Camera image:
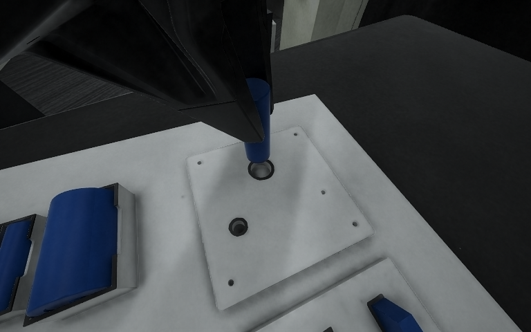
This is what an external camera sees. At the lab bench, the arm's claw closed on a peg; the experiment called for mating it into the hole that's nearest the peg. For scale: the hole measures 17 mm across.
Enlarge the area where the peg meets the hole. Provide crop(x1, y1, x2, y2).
crop(190, 70, 370, 250)
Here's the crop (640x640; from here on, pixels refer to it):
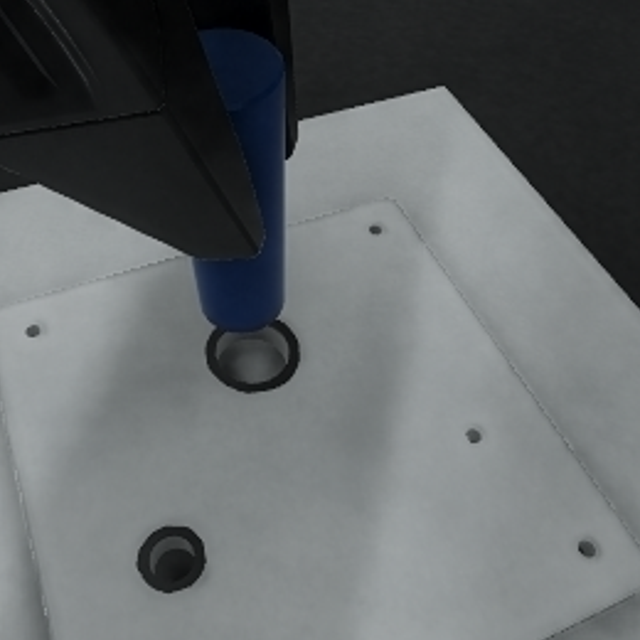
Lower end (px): (242, 299)
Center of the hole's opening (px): (252, 350)
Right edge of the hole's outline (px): (289, 351)
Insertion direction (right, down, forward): [-0.04, 0.54, 0.84]
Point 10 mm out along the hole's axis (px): (253, 326)
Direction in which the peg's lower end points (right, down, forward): [0.03, 0.51, 0.86]
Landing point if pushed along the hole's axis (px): (241, 373)

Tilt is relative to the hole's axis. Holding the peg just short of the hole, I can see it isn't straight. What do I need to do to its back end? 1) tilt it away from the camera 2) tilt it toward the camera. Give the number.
1

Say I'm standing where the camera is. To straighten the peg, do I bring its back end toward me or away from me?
Away

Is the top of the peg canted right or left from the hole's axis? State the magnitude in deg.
Left, 4°

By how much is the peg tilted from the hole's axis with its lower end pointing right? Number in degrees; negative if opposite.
4

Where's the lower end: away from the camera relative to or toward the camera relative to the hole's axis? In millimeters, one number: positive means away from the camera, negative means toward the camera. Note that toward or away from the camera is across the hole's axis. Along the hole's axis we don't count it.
-6.1

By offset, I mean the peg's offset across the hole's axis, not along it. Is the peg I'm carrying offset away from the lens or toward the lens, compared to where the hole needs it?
It's offset toward the lens.
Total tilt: 4°
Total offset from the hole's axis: 6.5 mm
